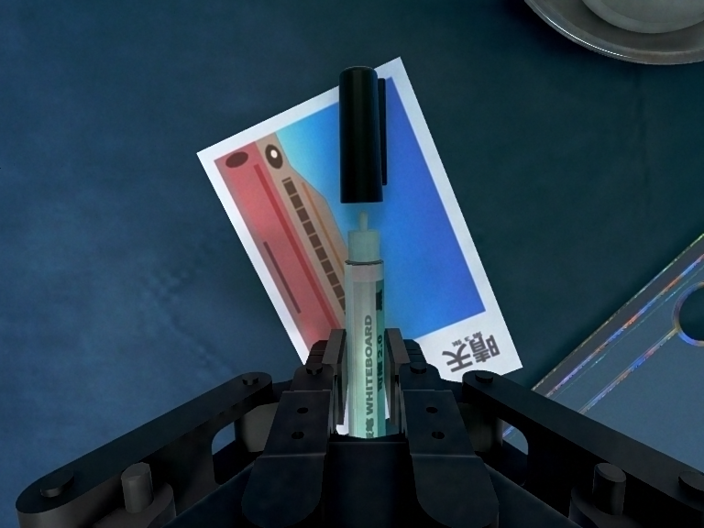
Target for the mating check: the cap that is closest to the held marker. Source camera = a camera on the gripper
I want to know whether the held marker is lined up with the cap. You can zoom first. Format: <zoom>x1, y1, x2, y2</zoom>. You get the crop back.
<zoom>270, 150, 430, 310</zoom>
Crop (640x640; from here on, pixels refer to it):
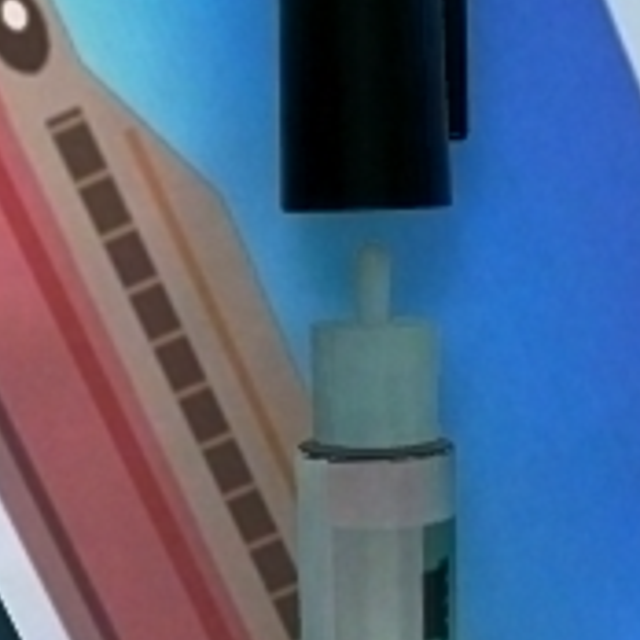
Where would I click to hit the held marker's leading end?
(372, 241)
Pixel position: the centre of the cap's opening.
(366, 209)
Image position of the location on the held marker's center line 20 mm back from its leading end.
(375, 445)
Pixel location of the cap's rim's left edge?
(293, 212)
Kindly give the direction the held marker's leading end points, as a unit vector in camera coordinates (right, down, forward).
[-0.02, -0.98, -0.18]
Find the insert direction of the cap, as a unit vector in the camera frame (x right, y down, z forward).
[-0.03, -0.98, -0.18]
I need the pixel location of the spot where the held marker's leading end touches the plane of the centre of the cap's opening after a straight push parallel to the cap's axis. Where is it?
(371, 209)
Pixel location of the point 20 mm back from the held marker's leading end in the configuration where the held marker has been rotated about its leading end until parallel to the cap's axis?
(378, 445)
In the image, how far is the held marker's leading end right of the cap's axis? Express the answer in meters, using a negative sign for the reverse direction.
0.0004
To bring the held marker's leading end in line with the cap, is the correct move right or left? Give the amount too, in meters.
0.0004 m left
